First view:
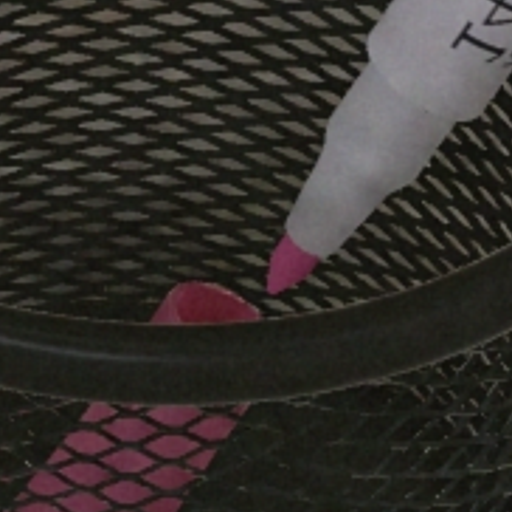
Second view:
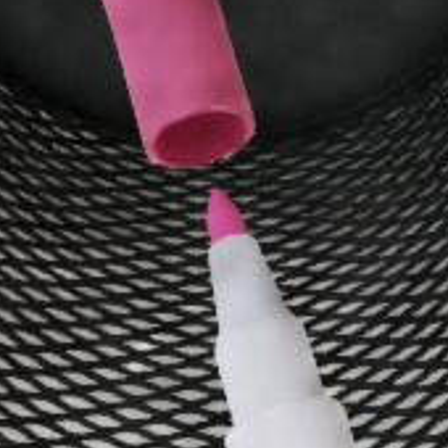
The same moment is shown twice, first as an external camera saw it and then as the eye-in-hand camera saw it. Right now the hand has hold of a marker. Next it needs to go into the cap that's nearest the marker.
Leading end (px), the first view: (271, 291)
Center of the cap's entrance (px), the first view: (225, 326)
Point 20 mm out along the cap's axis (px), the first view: (348, 151)
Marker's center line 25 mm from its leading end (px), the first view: (429, 67)
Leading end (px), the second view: (215, 189)
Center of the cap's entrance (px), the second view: (200, 138)
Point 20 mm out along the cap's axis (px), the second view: (254, 325)
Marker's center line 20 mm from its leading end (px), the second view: (271, 380)
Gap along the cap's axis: 4.9 mm
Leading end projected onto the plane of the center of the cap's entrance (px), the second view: (203, 146)
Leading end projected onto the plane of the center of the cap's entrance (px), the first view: (241, 332)
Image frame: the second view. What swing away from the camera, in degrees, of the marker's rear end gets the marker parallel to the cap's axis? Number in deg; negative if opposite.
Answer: 0
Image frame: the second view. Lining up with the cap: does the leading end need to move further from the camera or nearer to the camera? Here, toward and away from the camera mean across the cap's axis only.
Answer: Nearer
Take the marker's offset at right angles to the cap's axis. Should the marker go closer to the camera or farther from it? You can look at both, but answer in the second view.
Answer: Closer
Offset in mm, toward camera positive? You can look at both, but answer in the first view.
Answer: -0.7 mm
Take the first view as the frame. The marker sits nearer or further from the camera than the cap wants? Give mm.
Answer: Further, 0.7 mm.
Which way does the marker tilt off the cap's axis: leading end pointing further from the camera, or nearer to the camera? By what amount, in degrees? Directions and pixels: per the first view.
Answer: 0 degrees
